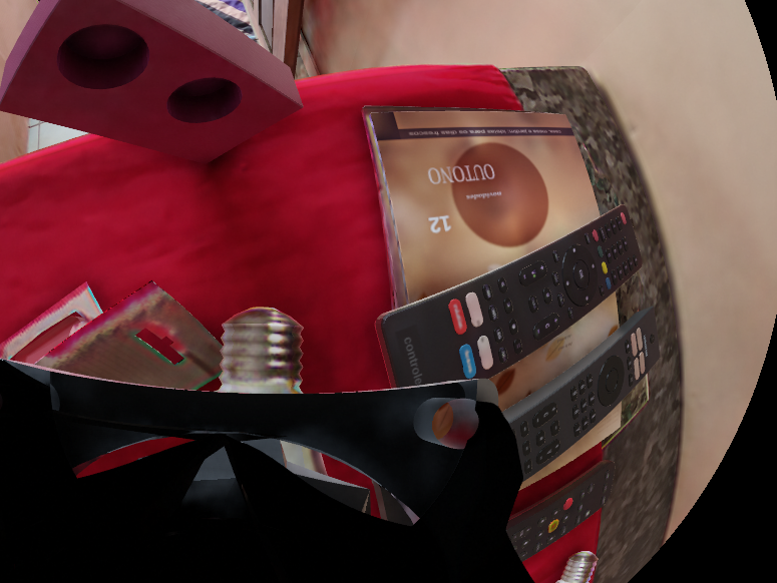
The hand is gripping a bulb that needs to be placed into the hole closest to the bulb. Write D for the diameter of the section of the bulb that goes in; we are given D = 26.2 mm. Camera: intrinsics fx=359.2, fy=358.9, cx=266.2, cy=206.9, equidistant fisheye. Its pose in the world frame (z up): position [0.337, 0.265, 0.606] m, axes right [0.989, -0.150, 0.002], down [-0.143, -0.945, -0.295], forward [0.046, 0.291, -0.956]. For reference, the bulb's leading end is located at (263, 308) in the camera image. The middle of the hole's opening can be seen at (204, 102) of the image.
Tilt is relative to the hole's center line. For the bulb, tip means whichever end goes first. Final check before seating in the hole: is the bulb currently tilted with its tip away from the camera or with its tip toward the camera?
It is tilted with its tip 6° away from the camera.

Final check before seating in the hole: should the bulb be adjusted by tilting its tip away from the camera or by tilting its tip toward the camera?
It should be adjusted by tilting its tip 6° toward the camera.

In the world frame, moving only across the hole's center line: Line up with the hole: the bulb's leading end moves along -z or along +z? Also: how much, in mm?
+z, 0.2 mm

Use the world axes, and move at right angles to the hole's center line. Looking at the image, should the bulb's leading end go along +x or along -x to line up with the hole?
-x

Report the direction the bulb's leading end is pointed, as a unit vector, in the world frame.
[0.18, 0.98, -0.11]

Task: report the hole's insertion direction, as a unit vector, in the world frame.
[-0.08, 1.00, 0.00]

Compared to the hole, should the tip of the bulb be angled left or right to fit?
Left.

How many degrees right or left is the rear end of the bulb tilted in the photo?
15° left.

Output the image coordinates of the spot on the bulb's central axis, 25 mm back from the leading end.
(260, 385)

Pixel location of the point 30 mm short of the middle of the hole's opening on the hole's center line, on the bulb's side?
(217, 169)

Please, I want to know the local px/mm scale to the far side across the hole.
1.4

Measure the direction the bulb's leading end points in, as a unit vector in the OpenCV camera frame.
[0.03, -0.92, 0.39]

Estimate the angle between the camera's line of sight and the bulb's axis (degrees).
83°

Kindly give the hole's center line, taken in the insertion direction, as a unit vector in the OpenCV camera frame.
[-0.23, -0.93, 0.29]

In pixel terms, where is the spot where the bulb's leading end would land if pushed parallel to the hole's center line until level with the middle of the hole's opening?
(216, 99)

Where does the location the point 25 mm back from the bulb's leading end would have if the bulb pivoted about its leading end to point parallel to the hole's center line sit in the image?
(280, 381)
